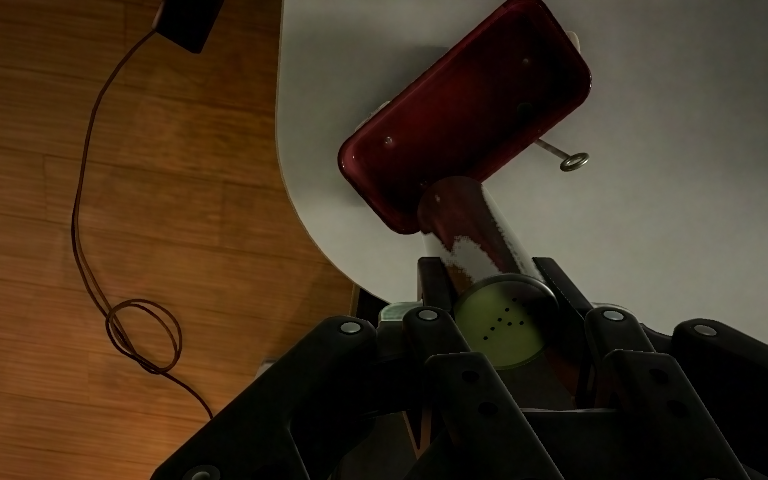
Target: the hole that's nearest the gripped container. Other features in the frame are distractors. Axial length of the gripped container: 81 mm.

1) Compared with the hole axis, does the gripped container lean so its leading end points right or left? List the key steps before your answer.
Leading end at (455, 211)
50 mm back along its center line: (480, 269)
If it were straight, that would be at (471, 253)
The difference has a component of 10.2 px right
At about 3.13 px/mm, that's 10.2 / 3.13 = 3.3 mm
Its rear end leans asin(3.3 / 50) = 4° that way, so its leading end points left
Final answer: left
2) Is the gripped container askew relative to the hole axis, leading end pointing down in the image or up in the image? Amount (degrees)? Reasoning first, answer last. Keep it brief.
Leading end at (455, 211)
50 mm back along its center line: (480, 269)
If it were straight, that would be at (471, 253)
The difference has a component of 17.2 px down in the image
At about 2.92 px/mm, that's 17.2 / 2.92 = 5.9 mm
Its rear end leans asin(5.9 / 50) = 7° that way, so its leading end points up in the image
Final answer: up, 7 deg
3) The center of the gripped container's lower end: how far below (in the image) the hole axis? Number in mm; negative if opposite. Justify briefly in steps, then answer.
Leading end at (455, 211), hole at (461, 123)
Gap along the axis ≈ 5.2 mm
Pushed straight in, it lands at (453, 208)
Its miss has a component of 85.0 px down in the image
Scale that way ≈ 2.44 px/mm
Offset = 85.0 / 2.44 = 34.8 mm
Final answer: 34.8
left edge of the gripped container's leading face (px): (416, 212)
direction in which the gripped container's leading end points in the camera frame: [-0.04, -0.42, 0.90]
